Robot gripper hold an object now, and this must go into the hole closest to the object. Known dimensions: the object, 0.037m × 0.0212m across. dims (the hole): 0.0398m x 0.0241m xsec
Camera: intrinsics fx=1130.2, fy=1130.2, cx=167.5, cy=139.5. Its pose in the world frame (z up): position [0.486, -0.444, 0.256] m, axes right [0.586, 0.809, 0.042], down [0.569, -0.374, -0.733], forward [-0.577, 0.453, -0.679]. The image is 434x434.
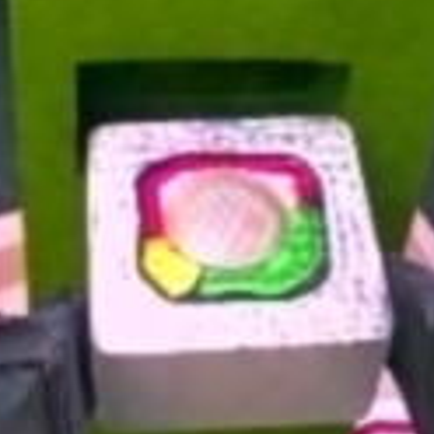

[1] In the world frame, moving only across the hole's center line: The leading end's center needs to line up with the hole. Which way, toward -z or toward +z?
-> +z
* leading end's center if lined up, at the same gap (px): [212, 149]
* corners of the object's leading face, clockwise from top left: [90, 123], [345, 114], [329, 203], [96, 212]
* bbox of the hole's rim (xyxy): [74, 58, 352, 179]
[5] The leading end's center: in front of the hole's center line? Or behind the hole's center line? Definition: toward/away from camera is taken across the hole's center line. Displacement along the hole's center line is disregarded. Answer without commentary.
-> behind
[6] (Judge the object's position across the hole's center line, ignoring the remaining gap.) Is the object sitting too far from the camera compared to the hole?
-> Yes
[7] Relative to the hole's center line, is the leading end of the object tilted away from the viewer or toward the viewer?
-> toward
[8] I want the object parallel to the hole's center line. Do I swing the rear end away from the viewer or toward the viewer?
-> toward
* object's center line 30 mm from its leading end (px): [235, 339]
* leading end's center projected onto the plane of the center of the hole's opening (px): [212, 137]
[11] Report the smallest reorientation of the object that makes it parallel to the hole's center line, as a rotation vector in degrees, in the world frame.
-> [-2, -4, 0]
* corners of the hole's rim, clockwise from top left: [74, 58], [352, 58], [328, 178], [75, 179]
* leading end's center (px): [215, 165]
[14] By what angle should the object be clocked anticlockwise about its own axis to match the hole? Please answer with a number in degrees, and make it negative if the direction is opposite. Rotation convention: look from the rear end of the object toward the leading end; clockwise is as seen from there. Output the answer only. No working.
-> -2
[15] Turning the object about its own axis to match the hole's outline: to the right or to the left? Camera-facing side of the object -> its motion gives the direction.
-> right
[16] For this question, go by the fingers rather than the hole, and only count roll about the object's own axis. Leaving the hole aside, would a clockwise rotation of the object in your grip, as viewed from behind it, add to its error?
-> Yes
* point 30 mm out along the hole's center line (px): [227, 275]
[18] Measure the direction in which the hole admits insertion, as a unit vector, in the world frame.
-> [-0.84, 0.54, 0.00]
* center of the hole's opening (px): [208, 121]
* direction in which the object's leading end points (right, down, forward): [-0.06, -0.74, 0.67]
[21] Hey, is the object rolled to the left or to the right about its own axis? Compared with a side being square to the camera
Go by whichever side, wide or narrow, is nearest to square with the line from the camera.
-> right
